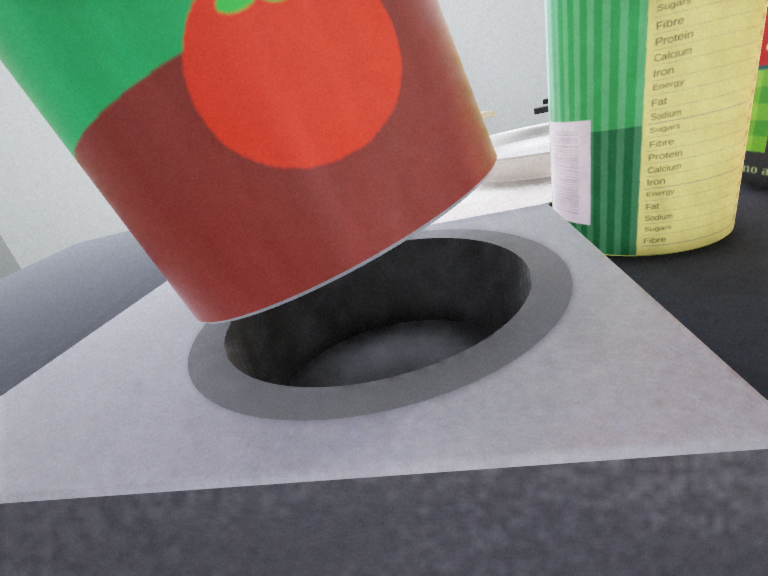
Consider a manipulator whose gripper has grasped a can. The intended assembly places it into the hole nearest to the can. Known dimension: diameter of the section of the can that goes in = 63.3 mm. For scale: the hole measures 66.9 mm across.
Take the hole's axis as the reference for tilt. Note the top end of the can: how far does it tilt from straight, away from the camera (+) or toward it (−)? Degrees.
3°

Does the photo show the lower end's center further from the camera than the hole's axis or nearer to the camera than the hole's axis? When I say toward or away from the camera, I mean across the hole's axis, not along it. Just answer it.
nearer

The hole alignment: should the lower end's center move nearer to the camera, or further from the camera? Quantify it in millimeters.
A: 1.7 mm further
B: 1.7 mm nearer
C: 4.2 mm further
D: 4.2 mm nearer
C

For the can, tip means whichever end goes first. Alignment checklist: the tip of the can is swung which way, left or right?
right

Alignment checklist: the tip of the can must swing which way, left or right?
left
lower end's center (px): (343, 228)
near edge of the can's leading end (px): (347, 275)
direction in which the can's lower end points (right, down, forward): [0.45, 0.83, 0.34]

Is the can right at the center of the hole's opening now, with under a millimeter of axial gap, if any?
no
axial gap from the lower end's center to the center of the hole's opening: 16.6 mm
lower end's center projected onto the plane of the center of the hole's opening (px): (362, 301)
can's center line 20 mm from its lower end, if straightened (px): (314, 122)
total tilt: 14°
